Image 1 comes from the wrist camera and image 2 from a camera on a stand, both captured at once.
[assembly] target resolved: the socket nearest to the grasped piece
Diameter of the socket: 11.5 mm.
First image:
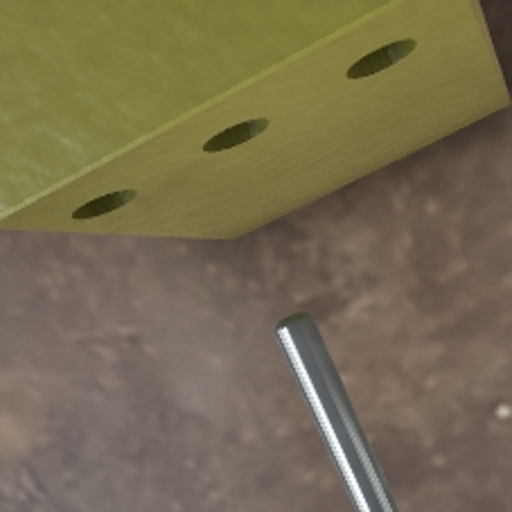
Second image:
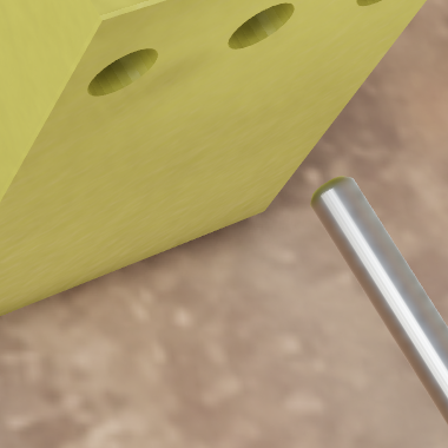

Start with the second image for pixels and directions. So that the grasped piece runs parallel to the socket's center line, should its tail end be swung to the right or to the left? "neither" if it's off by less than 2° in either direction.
neither

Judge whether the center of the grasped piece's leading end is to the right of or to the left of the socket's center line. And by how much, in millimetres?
Left, 4 mm

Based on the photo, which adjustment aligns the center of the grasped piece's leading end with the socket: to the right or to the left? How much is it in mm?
Right, 4 mm

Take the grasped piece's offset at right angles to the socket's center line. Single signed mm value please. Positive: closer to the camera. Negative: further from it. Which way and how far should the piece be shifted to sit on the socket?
-2

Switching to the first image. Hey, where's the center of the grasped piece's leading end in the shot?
(289,316)

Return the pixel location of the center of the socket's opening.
(236,135)

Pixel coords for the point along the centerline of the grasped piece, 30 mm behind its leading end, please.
(364,479)

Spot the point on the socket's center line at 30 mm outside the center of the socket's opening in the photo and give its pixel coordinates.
(318,325)

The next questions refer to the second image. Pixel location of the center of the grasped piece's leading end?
(328,186)

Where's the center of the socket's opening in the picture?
(261,26)

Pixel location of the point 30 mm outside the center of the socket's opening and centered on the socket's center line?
(365,191)

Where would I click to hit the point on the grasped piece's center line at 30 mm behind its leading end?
(438,361)

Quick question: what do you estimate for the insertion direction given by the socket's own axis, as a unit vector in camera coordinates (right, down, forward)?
[-0.50, -0.81, 0.31]

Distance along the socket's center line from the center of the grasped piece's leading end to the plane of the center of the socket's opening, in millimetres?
27 mm

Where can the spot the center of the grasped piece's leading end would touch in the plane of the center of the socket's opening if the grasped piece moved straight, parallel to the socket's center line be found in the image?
(235,38)

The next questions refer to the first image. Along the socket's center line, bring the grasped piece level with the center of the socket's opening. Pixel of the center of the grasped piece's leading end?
(216,148)

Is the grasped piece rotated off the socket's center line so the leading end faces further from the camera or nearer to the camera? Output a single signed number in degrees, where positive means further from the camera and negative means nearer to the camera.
0
